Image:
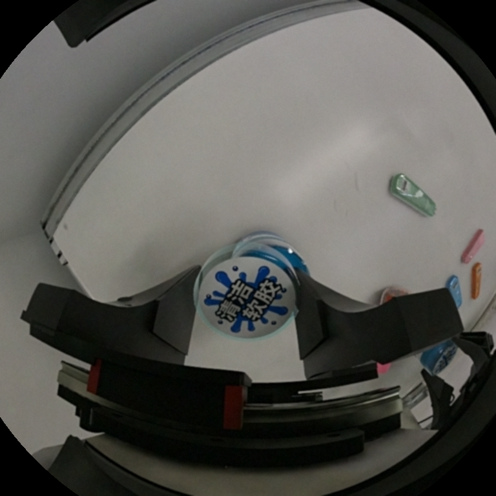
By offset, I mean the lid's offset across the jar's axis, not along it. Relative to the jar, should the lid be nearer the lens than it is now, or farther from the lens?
Farther
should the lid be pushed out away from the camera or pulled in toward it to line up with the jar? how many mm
pushed out away from the camera, 6.6 mm
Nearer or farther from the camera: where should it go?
farther
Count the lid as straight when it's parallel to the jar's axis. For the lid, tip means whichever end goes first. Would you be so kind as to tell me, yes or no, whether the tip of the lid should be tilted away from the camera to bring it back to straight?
Yes
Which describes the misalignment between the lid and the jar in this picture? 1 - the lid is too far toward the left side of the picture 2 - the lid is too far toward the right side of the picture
1
